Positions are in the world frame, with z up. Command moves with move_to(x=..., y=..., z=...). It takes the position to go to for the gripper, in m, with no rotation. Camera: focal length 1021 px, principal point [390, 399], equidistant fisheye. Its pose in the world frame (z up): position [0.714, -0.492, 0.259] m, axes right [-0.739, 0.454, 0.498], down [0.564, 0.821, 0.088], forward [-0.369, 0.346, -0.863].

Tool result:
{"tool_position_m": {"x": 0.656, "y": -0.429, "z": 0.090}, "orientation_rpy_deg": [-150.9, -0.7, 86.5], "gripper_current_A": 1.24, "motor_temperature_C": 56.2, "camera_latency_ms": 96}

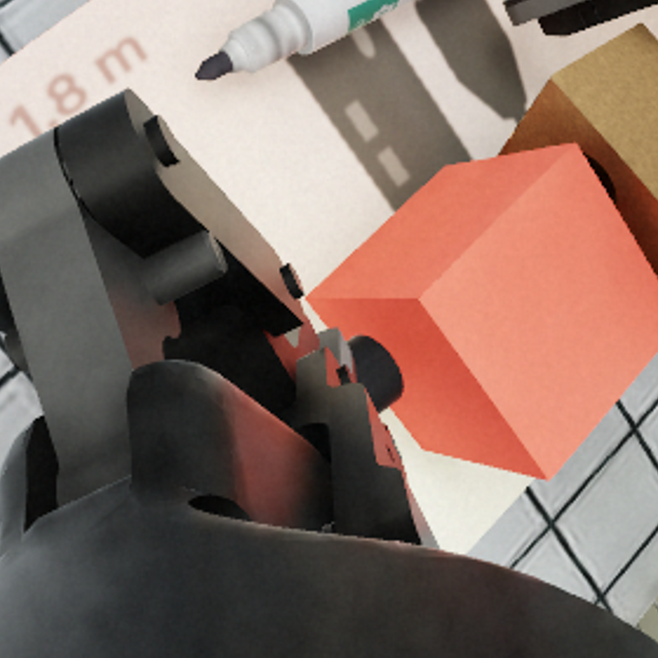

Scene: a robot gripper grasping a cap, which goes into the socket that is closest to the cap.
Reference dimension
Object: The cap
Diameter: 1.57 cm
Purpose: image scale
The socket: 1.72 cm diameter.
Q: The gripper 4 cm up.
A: move_to(x=0.656, y=-0.429, z=0.130)

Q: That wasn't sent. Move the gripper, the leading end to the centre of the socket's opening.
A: move_to(x=0.592, y=-0.436, z=0.095)
